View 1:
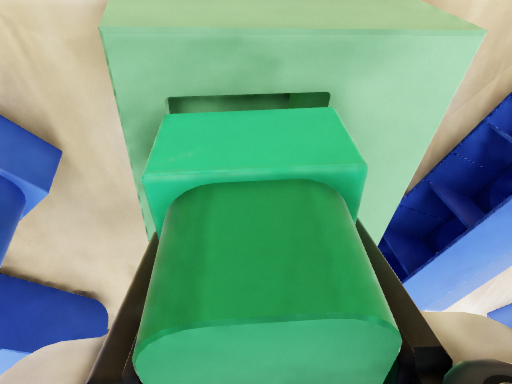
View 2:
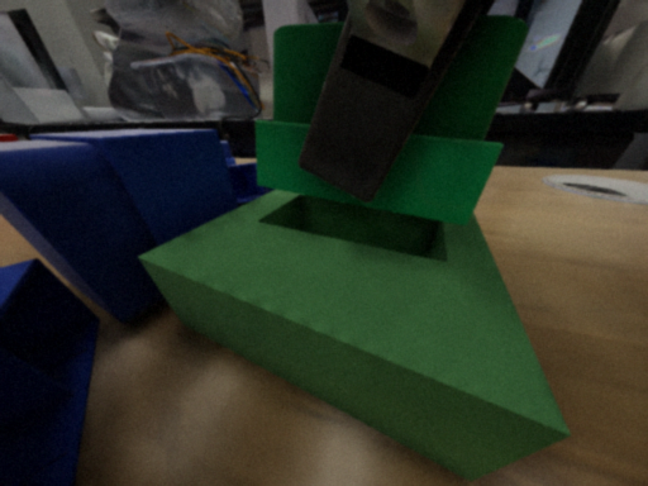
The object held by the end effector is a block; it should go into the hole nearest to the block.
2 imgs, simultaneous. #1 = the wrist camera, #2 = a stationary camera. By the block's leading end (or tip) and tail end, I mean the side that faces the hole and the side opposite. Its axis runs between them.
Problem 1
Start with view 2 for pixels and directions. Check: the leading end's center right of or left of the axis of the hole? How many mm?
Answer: right, 1.8 mm
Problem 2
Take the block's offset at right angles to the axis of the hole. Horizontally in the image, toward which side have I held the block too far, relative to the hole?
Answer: The right.
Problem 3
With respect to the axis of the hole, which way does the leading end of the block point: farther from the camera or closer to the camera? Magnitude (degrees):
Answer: closer, 8.0°
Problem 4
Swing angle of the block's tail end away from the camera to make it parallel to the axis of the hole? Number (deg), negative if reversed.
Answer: -8.0
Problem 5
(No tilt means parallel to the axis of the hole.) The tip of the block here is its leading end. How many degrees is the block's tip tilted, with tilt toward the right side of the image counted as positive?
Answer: -6.4°
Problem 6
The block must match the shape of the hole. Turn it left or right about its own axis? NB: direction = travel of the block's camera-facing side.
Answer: left
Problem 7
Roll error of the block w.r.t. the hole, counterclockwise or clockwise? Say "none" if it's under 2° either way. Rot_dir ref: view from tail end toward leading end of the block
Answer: counterclockwise
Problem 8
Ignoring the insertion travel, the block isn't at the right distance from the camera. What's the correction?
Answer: Move it farther from the camera.
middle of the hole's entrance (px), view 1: (244, 210)
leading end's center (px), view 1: (254, 233)
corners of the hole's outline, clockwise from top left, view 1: (163, 97), (331, 91), (288, 272), (187, 287)
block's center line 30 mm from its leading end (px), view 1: (263, 363)
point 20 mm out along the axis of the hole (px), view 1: (261, 275)
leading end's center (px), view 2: (357, 194)
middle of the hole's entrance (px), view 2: (350, 217)
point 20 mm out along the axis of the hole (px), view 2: (353, 164)
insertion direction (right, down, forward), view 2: [0.02, 0.84, 0.54]
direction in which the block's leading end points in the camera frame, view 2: [-0.11, 0.89, 0.44]
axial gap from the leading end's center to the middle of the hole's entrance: 9.8 mm
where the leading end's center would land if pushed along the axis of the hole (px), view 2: (355, 218)
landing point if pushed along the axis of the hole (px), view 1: (246, 205)
